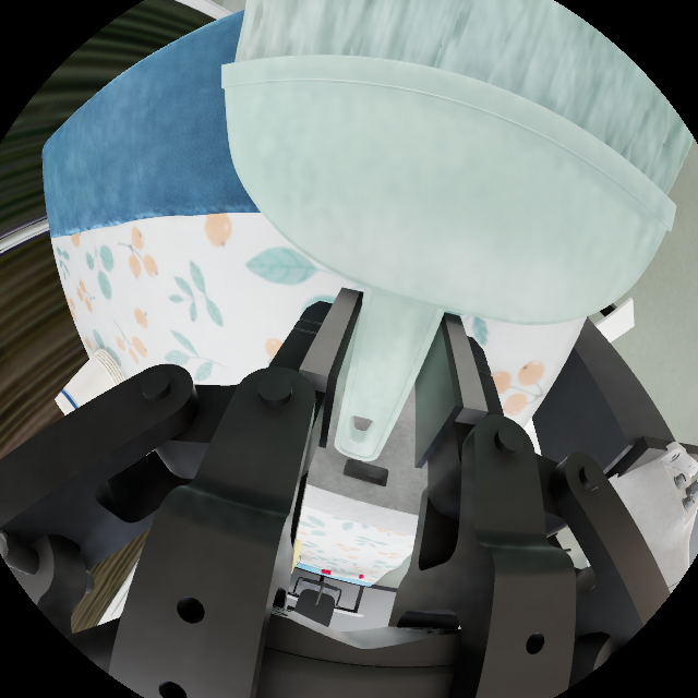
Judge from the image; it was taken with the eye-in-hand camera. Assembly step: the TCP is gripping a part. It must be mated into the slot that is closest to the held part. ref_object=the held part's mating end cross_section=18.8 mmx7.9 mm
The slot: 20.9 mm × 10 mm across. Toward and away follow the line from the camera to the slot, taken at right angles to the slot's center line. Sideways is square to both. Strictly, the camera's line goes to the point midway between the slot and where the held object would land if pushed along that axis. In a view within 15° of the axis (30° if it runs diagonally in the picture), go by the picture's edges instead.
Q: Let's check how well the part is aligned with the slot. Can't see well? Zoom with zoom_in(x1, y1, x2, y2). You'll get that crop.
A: zoom_in(250, 300, 500, 550)
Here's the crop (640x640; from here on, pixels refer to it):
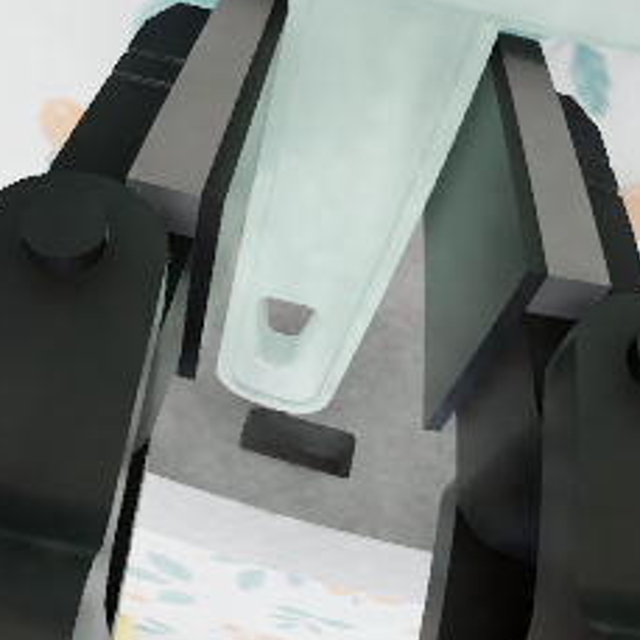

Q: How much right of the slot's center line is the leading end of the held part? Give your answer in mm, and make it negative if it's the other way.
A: -8.3

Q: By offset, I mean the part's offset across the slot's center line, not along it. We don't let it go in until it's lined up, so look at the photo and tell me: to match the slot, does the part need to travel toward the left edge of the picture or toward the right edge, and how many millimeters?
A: Toward the right edge, 8.3 mm

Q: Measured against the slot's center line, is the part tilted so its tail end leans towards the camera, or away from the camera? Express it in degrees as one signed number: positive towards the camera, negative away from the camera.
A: 3

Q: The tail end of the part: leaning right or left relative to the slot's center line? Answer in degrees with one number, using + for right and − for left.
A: 1

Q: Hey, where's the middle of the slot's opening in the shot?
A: [299, 441]

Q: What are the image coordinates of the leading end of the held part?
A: [270, 387]

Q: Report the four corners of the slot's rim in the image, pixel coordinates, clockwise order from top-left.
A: [251, 403], [358, 434], [348, 479], [237, 447]

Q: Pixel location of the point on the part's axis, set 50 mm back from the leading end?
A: [353, 174]

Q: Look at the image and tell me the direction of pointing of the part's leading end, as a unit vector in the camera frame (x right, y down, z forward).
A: [-0.17, 0.76, 0.63]

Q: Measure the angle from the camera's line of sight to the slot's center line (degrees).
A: 31°

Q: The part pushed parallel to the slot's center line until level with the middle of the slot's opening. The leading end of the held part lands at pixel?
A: [255, 430]
